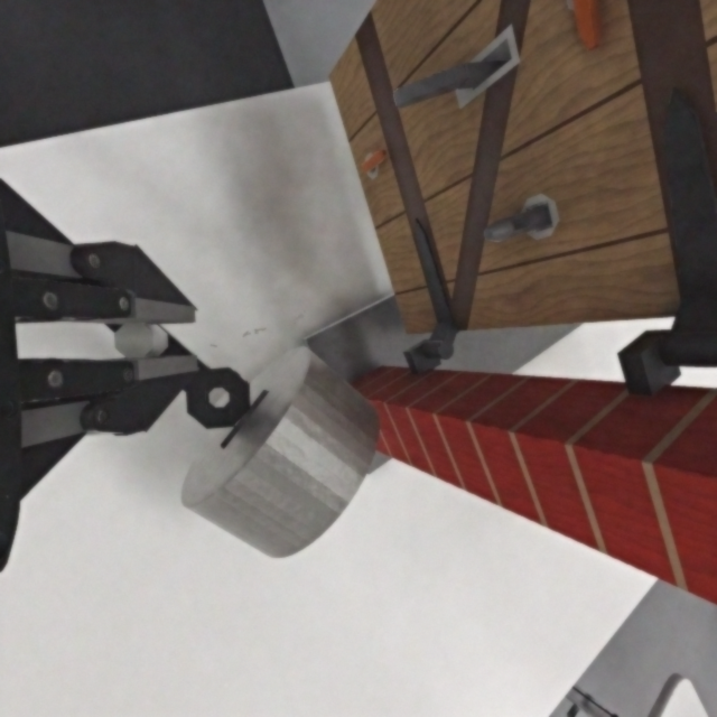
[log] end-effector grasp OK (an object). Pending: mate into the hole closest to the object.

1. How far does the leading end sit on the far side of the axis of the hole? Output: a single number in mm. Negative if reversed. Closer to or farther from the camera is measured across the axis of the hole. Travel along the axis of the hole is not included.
-2
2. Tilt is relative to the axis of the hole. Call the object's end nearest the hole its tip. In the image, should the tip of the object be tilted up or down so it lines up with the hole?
up
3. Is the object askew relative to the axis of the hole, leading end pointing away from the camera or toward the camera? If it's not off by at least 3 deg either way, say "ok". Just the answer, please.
Toward
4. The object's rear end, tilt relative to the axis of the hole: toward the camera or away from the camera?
Away
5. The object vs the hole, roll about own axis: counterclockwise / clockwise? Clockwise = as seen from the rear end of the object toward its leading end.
Clockwise
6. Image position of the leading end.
[241, 416]
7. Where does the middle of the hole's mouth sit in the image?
[244, 418]
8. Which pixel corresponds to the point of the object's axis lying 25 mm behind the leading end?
[197, 379]
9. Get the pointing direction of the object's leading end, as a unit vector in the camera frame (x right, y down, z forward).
[0.71, 0.68, 0.18]
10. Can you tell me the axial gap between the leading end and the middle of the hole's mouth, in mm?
2
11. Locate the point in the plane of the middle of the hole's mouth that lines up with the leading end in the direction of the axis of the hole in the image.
[245, 419]
